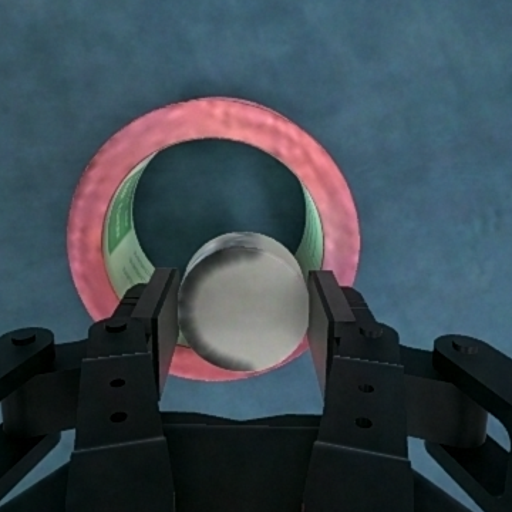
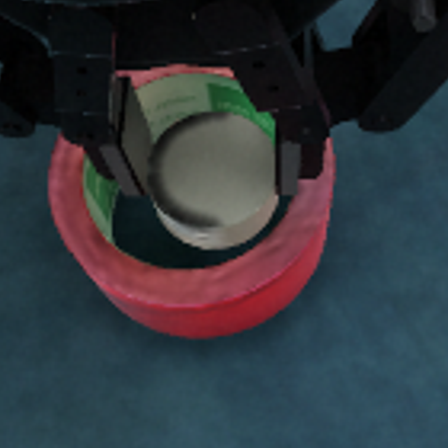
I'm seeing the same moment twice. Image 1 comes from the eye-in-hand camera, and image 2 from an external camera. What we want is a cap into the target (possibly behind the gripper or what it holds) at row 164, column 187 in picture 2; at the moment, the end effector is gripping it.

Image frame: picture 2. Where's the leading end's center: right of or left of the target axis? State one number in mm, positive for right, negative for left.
7.0
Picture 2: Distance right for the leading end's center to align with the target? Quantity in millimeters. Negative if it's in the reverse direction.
-7.0
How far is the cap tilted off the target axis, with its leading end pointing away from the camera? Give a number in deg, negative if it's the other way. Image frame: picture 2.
-0.8
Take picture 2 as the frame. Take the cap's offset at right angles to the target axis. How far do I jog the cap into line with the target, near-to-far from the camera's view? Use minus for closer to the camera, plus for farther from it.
+14.9 mm
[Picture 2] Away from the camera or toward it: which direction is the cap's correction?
Away from the camera.
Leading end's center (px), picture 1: [243, 289]
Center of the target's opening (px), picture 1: [212, 248]
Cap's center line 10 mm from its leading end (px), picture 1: [243, 301]
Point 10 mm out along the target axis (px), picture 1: [210, 258]
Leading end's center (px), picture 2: [216, 191]
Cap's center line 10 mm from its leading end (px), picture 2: [213, 178]
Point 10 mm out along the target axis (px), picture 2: [184, 150]
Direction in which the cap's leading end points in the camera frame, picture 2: [0.10, 0.40, 0.91]
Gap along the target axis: 4.9 mm
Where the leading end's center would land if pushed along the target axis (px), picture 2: [217, 197]
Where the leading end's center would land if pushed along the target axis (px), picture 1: [243, 284]
